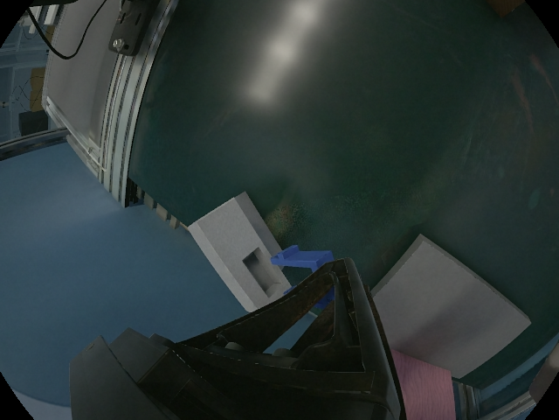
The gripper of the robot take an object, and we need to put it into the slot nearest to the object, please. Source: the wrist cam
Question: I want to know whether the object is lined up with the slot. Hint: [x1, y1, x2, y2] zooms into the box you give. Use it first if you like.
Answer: [210, 200, 340, 330]
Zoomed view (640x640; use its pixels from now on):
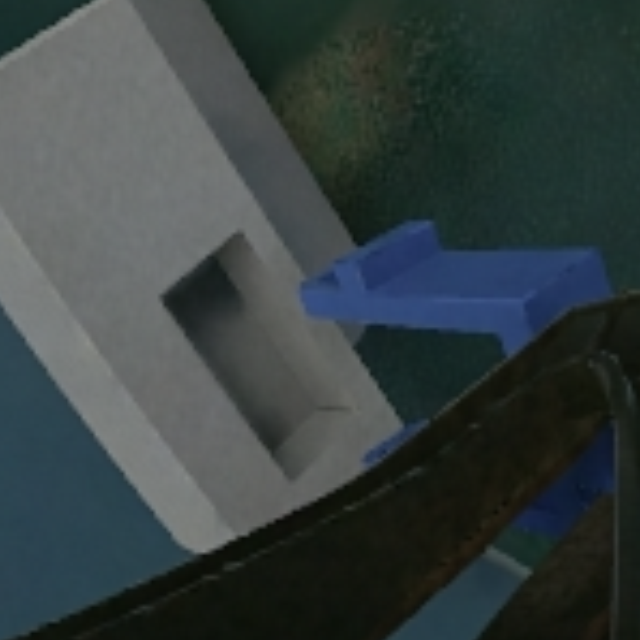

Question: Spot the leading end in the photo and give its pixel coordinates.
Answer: (361, 369)

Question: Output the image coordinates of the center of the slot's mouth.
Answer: (265, 358)

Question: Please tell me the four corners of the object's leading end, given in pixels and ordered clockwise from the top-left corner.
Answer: (291, 286), (356, 252), (424, 443), (365, 483)

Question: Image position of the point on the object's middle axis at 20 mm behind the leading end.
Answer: (456, 383)

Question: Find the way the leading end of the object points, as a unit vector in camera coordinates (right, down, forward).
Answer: [-0.57, 0.15, 0.81]

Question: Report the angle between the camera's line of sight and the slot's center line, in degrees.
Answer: 31°

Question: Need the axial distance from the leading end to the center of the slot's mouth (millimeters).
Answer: 7.1 mm

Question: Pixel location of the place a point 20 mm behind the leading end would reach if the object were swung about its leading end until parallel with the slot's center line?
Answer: (457, 371)

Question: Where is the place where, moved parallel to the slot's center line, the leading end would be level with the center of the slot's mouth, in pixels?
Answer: (331, 368)

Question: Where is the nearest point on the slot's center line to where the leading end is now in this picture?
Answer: (293, 359)

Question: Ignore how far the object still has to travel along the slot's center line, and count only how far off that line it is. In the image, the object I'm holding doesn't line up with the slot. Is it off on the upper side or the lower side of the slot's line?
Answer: lower

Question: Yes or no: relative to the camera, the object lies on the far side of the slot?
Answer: Yes

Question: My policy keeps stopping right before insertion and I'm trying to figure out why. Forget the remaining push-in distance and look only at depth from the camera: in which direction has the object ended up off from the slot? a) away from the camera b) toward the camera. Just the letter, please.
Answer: a

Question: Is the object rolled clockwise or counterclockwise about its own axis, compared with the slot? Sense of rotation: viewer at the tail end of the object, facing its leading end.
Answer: clockwise

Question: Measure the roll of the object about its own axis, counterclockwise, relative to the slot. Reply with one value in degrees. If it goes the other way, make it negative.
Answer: -13

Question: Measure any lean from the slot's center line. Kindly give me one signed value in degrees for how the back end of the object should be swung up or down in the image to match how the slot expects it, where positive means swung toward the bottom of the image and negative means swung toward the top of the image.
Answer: -4°

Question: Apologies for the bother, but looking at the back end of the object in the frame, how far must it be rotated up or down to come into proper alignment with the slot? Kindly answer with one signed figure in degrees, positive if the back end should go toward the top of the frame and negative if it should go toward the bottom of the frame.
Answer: +4°
